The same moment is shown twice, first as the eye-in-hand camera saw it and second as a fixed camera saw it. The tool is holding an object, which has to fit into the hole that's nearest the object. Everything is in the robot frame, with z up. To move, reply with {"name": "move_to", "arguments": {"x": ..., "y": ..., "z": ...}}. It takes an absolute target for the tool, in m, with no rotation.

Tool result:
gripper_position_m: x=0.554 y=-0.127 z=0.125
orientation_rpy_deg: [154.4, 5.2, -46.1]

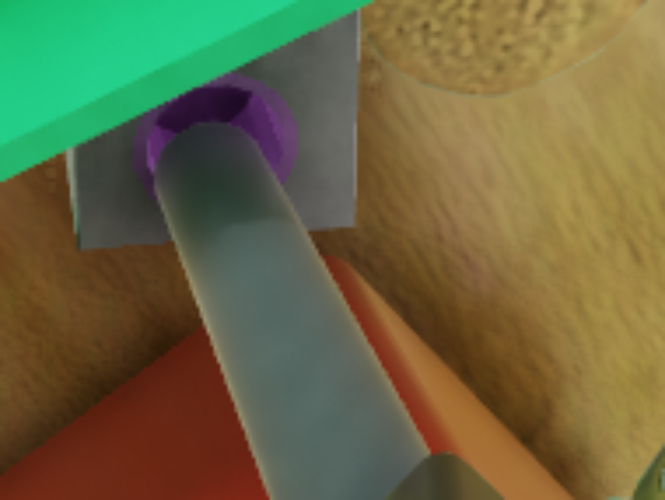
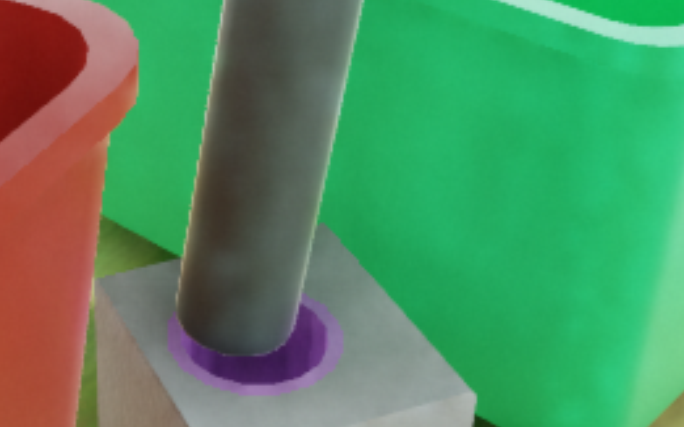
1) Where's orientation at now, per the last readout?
[154.4, 5.2, -46.1]

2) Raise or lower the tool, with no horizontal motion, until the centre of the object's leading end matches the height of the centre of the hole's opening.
{"name": "move_to", "arguments": {"x": 0.554, "y": -0.127, "z": 0.123}}
